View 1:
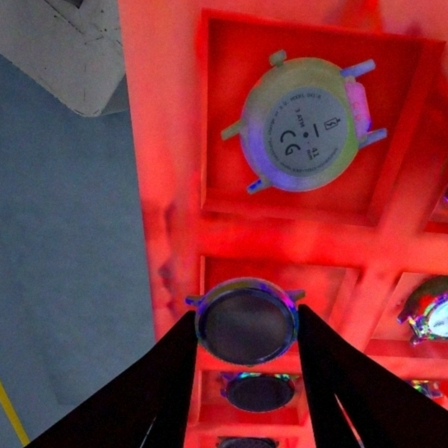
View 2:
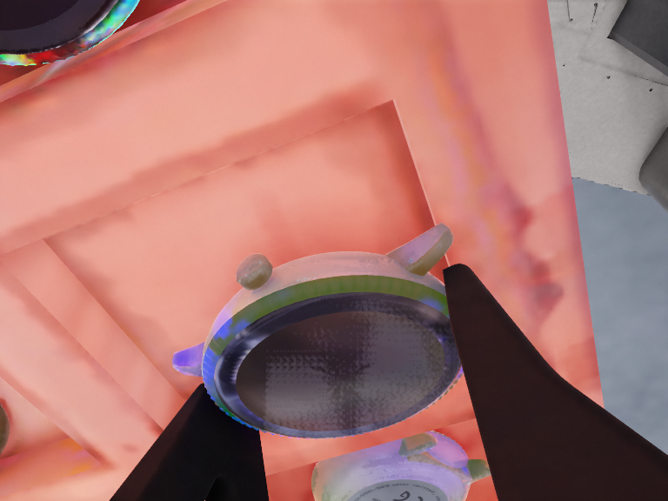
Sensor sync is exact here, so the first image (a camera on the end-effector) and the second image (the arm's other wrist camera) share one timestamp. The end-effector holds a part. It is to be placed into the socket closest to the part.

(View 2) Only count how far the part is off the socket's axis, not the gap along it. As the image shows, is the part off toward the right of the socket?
Yes
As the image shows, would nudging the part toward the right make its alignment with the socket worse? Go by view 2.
Yes
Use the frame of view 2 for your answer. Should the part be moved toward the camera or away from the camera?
away from the camera
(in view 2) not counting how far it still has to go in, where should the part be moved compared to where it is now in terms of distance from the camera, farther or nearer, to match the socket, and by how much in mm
farther, 1.7 mm
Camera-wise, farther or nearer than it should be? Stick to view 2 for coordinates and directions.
Nearer
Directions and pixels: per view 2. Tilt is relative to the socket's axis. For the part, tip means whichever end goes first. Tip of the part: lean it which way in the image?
Right
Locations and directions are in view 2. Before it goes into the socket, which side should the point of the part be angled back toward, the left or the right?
It should be angled back toward the right.
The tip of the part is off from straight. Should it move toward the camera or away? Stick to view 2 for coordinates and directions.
away
